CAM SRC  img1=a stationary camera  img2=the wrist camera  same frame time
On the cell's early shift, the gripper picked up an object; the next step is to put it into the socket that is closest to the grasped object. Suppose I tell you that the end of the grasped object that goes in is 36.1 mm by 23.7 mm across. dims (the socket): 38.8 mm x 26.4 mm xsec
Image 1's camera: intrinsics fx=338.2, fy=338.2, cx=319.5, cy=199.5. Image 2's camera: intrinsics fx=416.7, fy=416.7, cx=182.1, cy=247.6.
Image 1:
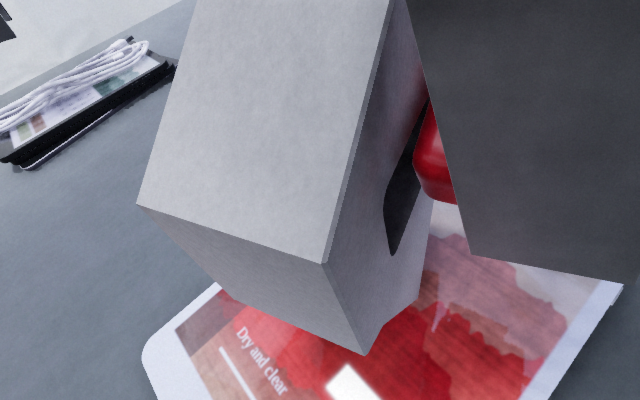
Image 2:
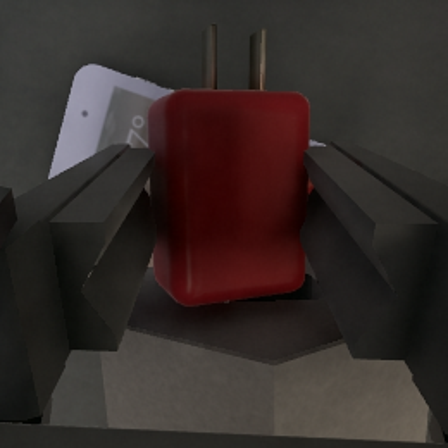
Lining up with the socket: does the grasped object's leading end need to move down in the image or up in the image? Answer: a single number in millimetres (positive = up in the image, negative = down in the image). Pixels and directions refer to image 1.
-14.9

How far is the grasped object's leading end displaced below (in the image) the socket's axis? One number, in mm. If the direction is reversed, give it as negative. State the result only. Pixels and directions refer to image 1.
-14.9

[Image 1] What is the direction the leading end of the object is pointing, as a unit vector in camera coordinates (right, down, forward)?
[-0.86, -0.22, 0.46]

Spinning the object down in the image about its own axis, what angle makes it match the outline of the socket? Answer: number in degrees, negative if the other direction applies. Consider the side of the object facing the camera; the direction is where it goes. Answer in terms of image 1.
-22

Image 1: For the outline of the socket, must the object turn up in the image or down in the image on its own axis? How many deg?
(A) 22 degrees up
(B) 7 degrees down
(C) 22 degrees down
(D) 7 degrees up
A

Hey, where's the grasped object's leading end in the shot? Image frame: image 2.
[227, 289]

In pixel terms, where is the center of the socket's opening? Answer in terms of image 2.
[252, 285]

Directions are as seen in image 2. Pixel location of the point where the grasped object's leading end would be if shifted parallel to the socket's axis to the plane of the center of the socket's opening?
[227, 302]

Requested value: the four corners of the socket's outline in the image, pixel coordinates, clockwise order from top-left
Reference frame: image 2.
[189, 275], [308, 271], [331, 299], [184, 303]

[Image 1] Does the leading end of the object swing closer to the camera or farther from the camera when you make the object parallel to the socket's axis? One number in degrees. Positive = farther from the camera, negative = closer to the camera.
-1

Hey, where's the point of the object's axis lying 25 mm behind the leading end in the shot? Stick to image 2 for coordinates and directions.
[226, 195]

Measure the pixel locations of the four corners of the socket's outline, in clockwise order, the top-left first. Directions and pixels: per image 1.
[431, 87], [431, 161], [391, 264], [380, 200]

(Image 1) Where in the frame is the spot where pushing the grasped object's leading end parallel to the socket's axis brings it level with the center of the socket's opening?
[418, 115]

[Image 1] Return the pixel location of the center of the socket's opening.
[411, 176]

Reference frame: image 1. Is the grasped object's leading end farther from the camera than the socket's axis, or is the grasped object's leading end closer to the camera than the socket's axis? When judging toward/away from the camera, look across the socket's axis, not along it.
Closer

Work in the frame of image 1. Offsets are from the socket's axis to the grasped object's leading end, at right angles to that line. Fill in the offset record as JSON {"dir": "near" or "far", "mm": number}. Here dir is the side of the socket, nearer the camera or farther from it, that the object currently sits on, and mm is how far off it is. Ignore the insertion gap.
{"dir": "near", "mm": 3.7}

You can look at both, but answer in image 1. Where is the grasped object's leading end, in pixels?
[433, 116]

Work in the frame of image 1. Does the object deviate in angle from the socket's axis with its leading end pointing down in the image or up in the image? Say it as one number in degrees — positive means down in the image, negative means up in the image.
-1
